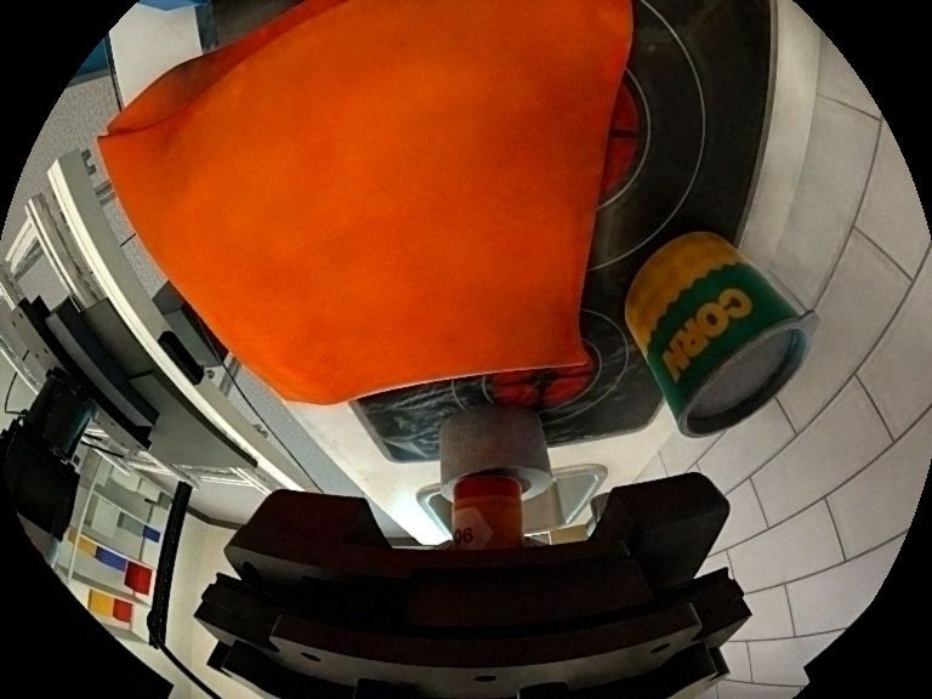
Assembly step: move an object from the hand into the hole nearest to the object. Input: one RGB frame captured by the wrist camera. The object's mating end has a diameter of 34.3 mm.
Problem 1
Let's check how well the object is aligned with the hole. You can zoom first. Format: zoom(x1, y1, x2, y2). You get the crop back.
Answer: zoom(380, 400, 570, 590)
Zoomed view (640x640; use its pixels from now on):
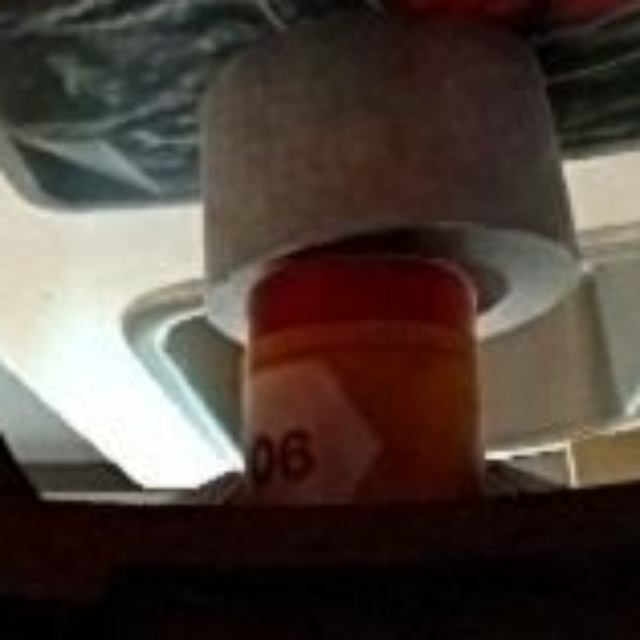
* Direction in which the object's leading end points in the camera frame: [0.00, -0.73, 0.68]
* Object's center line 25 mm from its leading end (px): (364, 450)
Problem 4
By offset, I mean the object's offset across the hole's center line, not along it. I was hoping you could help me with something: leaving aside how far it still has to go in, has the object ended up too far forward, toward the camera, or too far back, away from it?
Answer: forward
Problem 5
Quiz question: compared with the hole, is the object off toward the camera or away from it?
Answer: Toward it
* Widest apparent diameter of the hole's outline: 232 px
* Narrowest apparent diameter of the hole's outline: 76 px
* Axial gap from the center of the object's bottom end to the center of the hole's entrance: 0.15 cm
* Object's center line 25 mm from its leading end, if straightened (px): (375, 448)
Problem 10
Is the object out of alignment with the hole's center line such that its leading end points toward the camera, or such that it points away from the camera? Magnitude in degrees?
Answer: Toward, 0.9°
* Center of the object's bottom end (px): (360, 288)
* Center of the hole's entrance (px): (395, 302)
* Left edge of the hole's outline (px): (279, 314)
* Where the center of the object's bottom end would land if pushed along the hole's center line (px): (359, 279)
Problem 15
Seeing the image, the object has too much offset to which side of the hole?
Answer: The left
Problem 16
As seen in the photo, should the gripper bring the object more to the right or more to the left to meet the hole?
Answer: It should bring it more to the right.
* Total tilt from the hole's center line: 4.0°
